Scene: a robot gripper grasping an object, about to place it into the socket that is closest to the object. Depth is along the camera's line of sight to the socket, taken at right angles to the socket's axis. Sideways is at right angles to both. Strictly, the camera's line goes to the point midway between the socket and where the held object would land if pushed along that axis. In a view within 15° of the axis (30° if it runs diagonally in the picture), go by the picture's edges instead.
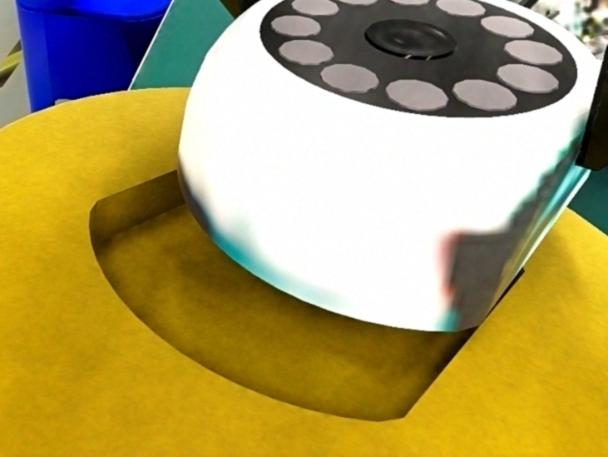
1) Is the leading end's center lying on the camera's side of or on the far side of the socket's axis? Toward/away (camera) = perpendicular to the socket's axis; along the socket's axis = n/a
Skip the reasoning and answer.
far side
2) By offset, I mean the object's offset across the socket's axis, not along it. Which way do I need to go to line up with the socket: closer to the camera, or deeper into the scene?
Closer to the camera.
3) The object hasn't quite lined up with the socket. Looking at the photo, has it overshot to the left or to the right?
It has overshot to the right.
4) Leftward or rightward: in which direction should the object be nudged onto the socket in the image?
Leftward
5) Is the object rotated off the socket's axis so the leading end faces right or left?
right
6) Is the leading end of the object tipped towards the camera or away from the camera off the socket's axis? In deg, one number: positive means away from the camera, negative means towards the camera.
10
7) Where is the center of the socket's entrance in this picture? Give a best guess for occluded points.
(311, 236)
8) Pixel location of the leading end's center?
(380, 170)
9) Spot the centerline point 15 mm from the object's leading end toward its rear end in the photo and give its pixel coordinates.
(395, 106)
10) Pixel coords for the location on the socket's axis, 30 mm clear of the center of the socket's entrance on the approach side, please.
(353, 90)
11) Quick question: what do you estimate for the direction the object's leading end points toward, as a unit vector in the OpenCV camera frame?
[-0.01, 0.83, 0.56]
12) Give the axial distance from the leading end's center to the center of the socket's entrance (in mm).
9.2
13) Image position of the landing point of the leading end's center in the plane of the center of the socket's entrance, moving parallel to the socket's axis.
(367, 208)
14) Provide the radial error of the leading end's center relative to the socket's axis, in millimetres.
19.2
